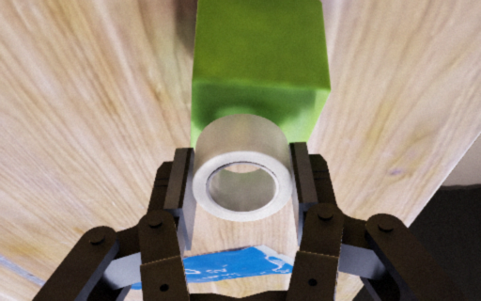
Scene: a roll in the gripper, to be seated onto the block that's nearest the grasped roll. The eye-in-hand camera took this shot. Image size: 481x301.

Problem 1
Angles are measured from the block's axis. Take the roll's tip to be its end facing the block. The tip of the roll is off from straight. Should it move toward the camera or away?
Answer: toward

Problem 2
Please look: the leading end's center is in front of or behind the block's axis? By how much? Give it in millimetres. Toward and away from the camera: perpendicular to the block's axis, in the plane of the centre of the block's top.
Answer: behind, 2.7 mm
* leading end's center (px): [242, 150]
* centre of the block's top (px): [253, 123]
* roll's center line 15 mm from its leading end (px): [242, 174]
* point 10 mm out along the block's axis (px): [254, 143]
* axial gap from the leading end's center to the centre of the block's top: 11.7 mm
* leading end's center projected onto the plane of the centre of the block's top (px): [242, 127]
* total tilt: 20°
